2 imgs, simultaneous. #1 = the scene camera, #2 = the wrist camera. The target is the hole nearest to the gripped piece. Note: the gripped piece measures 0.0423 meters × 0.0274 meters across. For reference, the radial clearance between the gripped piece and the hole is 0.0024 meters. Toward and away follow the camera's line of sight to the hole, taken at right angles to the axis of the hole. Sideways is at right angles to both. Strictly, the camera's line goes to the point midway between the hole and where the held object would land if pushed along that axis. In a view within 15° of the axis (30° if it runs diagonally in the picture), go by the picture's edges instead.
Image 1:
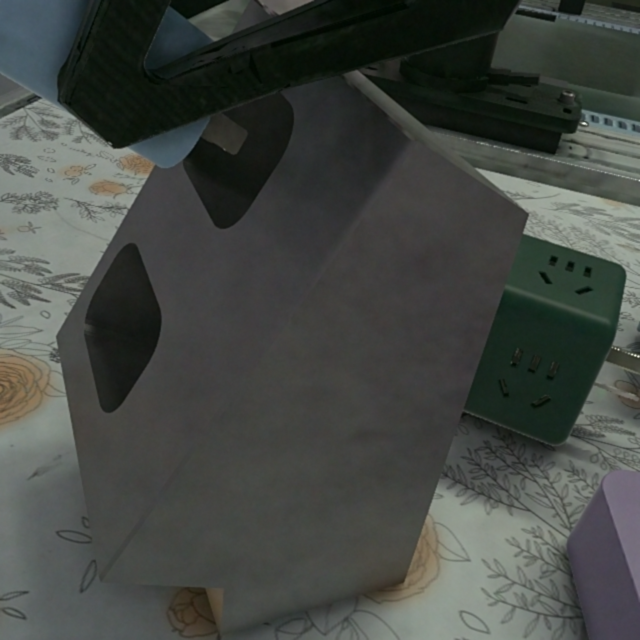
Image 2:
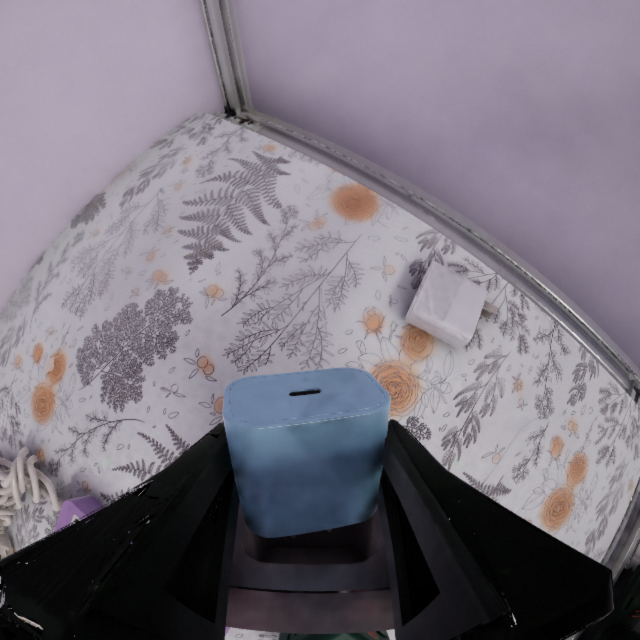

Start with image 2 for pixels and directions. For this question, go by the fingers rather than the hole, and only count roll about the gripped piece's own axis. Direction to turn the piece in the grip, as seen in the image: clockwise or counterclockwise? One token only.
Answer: clockwise

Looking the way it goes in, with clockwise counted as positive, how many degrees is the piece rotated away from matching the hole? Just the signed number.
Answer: -13.5

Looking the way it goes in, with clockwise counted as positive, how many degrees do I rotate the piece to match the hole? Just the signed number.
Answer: +13.5

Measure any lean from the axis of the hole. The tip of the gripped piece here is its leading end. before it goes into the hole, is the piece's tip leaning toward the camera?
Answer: no
